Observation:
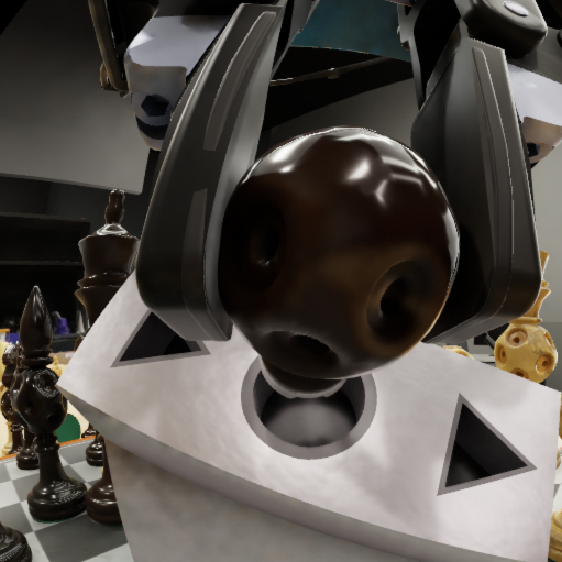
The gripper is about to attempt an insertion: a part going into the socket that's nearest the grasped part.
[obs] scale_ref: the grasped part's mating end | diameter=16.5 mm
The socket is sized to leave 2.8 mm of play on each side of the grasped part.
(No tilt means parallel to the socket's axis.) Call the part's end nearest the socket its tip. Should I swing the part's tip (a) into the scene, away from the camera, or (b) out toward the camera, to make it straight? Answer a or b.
b
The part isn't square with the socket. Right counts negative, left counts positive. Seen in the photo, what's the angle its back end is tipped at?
-6°
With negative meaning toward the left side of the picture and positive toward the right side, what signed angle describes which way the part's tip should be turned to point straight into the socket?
+6°
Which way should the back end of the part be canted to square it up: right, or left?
It should be canted left.
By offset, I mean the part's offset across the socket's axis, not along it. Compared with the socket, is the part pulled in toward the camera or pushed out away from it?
Pushed out
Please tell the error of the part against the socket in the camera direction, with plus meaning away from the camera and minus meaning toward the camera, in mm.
+1.5 mm
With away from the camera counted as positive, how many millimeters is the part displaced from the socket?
1.5 mm
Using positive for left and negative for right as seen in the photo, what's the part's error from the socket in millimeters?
+0.9 mm
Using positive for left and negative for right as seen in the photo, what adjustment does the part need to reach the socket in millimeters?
-0.9 mm
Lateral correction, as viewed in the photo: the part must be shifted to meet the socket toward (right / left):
Right
